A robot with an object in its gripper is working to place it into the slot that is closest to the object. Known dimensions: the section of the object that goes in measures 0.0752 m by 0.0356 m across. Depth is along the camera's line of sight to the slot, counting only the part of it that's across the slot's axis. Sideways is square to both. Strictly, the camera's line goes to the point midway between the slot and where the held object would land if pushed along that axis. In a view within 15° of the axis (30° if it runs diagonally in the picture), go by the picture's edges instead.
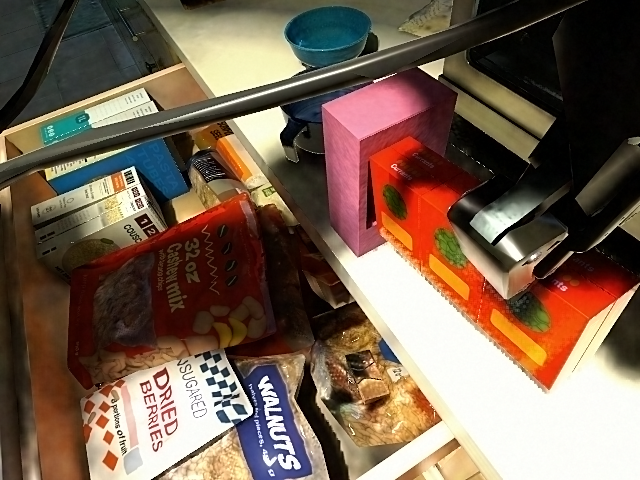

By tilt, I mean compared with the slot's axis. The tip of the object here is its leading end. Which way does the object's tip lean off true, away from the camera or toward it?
Away
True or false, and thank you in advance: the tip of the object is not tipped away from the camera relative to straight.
False
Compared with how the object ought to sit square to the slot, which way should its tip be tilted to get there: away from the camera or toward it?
Toward it
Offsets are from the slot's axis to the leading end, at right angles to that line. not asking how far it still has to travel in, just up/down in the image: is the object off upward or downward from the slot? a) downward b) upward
b
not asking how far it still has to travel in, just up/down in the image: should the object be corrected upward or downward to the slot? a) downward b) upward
a
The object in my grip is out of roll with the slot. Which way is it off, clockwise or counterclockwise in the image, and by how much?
Counterclockwise, by 2°.
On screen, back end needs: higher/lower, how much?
Lower, 4°
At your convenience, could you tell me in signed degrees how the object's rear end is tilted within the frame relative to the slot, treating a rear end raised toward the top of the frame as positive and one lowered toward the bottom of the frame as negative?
+4°
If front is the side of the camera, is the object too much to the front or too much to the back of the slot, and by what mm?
Too much to the front, 4.3 mm.
